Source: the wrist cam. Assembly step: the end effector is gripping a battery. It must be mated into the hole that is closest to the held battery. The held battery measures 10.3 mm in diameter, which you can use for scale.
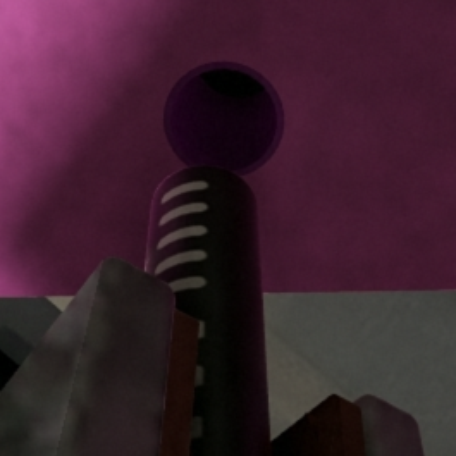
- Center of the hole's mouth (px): (223, 122)
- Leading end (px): (204, 208)
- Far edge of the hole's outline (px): (212, 170)
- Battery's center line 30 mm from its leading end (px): (198, 440)
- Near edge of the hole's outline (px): (234, 70)
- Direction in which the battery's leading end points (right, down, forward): [0.04, -0.67, 0.74]
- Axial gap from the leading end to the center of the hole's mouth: 28 mm
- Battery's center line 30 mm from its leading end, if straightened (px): (161, 402)
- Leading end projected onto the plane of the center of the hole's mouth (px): (227, 105)
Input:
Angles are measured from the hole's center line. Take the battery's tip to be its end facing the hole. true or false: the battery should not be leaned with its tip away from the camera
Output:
false
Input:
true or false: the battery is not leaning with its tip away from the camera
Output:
true
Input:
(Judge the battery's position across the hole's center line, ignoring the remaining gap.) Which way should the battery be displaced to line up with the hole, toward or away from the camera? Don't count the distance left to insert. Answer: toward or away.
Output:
away
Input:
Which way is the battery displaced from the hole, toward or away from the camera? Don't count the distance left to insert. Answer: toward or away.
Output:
toward
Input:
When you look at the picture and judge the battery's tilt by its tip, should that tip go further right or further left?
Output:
The tip should go further right.
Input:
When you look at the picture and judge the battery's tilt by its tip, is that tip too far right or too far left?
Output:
The tip is too far left.
